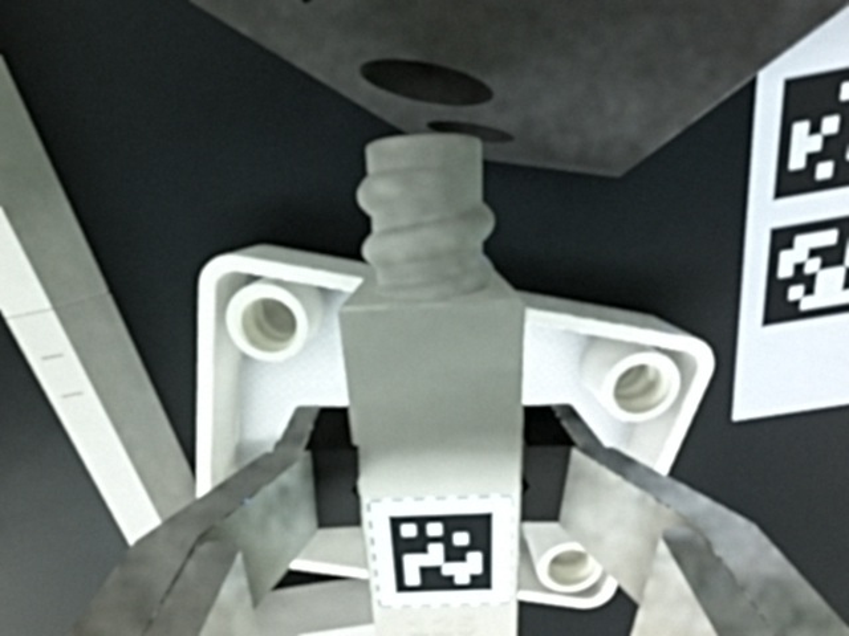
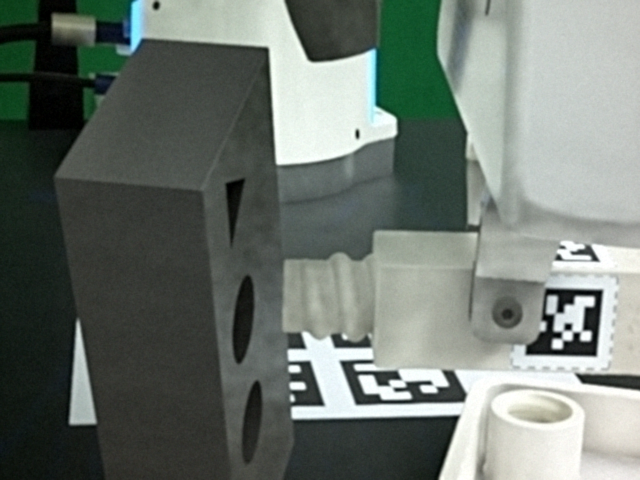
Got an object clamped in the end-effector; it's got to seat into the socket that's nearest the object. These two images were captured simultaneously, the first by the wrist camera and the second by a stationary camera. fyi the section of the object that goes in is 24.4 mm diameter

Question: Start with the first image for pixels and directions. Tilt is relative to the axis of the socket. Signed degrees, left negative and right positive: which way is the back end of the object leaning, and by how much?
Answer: +12°

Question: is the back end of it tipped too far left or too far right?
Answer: right

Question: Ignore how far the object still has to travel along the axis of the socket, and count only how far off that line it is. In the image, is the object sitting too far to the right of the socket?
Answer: Yes

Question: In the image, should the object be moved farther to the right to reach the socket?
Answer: No

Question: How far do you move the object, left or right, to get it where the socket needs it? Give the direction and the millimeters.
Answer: 0.9 mm left

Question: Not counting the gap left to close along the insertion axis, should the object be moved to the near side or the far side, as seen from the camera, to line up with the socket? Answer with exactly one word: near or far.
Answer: far
